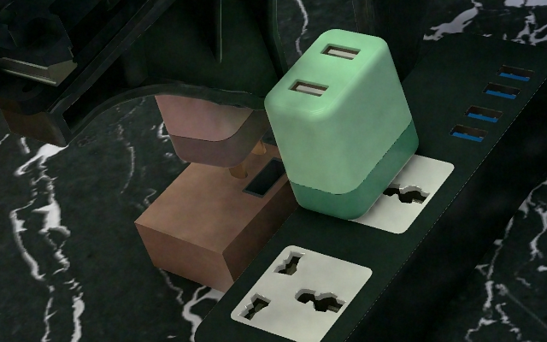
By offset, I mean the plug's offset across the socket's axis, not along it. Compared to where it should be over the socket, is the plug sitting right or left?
left
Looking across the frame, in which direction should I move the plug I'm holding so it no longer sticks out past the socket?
To the right.
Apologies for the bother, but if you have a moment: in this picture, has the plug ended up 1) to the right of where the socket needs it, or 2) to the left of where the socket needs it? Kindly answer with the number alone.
2
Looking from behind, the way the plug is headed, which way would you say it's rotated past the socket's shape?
Counterclockwise.
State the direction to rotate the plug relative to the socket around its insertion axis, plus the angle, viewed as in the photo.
clockwise, 8°
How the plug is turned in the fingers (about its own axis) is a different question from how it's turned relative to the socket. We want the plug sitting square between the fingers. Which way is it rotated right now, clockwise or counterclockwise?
Right now it's rotated counterclockwise, by 6°.
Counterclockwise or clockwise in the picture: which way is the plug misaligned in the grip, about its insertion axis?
counterclockwise
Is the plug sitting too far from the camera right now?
Yes
